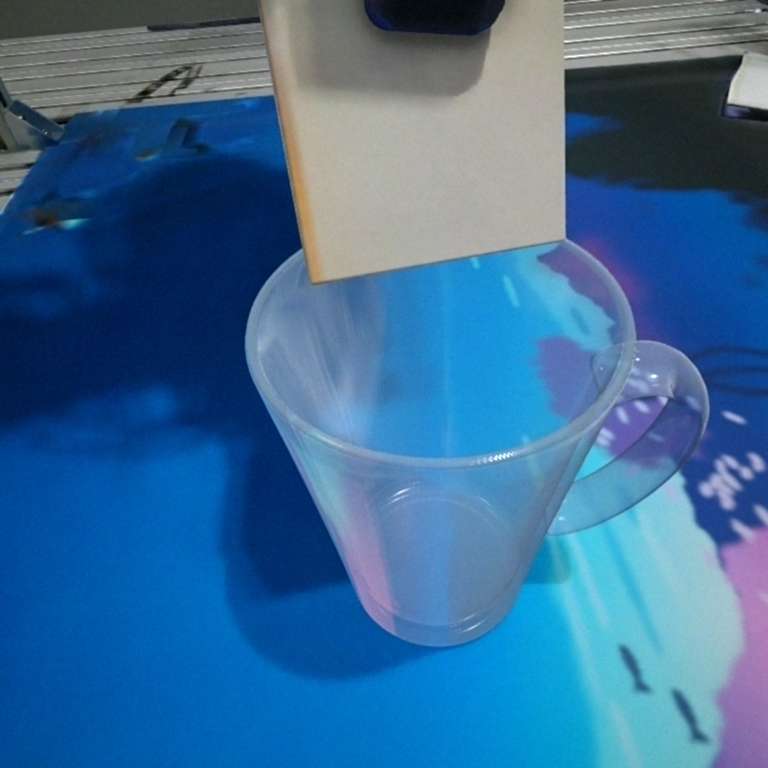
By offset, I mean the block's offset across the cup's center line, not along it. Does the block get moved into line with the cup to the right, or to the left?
right
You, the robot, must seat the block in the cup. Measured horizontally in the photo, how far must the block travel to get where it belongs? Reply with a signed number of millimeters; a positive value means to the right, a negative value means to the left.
+4.6 mm
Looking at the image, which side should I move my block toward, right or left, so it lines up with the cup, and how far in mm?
Right, 4.6 mm
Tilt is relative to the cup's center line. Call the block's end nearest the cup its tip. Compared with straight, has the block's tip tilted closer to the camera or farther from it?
Closer to the camera.
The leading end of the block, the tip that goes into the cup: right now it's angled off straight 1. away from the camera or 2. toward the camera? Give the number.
2
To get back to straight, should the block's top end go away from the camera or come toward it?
Toward
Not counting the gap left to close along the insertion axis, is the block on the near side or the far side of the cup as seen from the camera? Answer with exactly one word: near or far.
far
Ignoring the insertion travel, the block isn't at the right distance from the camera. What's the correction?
Bring it closer to the camera.
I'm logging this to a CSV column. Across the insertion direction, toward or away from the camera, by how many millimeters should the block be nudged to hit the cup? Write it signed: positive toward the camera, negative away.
8.0
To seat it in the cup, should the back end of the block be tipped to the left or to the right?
right
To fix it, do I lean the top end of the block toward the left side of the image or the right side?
Right side
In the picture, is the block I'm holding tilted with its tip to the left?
No
